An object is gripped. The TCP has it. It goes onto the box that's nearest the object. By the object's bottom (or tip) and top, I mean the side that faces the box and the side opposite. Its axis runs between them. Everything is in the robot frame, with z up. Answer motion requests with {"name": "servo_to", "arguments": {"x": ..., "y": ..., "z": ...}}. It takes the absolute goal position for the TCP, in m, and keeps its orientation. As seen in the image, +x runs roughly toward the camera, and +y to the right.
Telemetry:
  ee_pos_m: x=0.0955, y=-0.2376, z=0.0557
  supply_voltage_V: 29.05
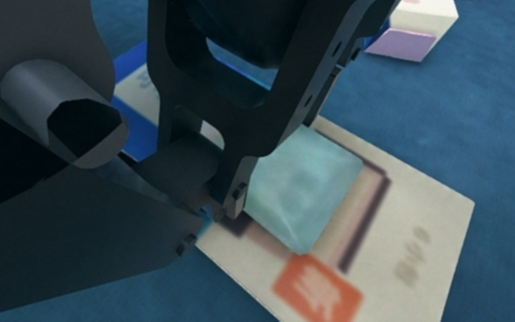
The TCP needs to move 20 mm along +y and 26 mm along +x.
{"name": "servo_to", "arguments": {"x": 0.1215, "y": -0.2176, "z": 0.0557}}
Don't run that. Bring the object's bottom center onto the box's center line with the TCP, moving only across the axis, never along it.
{"name": "servo_to", "arguments": {"x": 0.0920, "y": -0.2503, "z": 0.0557}}
